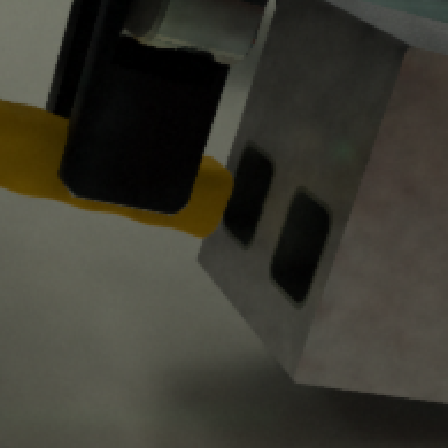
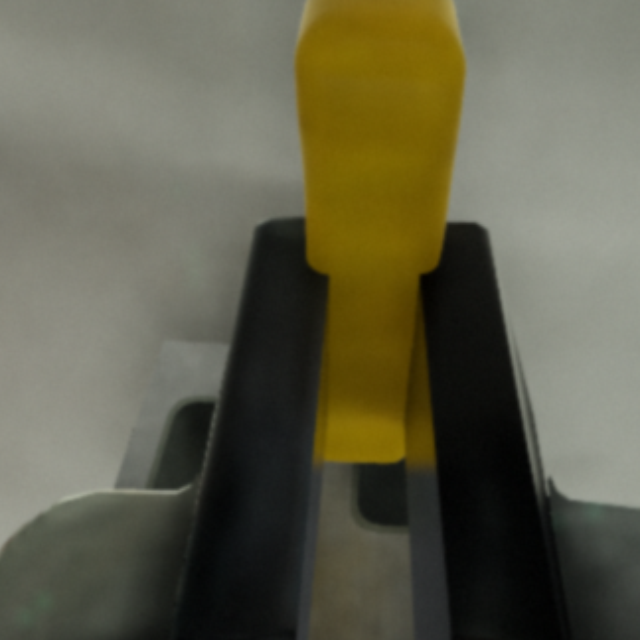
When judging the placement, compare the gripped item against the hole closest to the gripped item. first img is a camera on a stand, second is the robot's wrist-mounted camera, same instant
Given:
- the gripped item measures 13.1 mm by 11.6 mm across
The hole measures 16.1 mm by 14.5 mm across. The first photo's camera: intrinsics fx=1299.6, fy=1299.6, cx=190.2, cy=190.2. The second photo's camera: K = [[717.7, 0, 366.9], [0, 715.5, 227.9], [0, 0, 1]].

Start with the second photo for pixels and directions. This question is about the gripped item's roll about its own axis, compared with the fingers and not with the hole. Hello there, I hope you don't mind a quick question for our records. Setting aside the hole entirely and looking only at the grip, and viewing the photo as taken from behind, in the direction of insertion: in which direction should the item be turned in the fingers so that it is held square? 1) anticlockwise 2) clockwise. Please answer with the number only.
1

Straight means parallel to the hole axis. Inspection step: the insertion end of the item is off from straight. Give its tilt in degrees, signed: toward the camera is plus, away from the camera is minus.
-4°

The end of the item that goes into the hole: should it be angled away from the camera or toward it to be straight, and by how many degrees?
Toward the camera, 4°

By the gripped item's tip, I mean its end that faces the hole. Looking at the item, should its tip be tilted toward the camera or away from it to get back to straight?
toward

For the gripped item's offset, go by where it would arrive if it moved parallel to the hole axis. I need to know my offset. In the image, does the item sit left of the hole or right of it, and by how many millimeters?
Left of it, 7.4 mm
